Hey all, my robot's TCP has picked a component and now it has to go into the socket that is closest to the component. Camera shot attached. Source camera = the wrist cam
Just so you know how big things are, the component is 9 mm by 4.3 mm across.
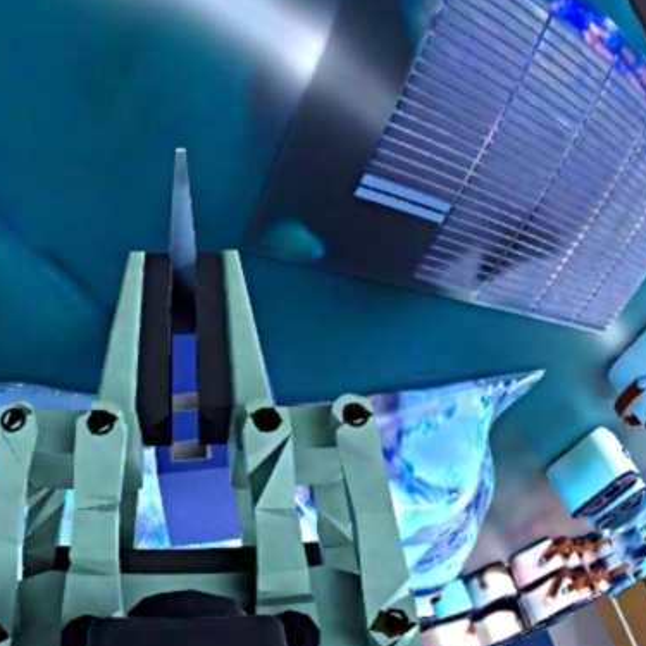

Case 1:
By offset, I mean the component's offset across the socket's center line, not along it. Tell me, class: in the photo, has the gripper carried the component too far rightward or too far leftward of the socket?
It has carried it too far rightward.
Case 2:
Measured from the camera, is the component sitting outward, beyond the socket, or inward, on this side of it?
Outward
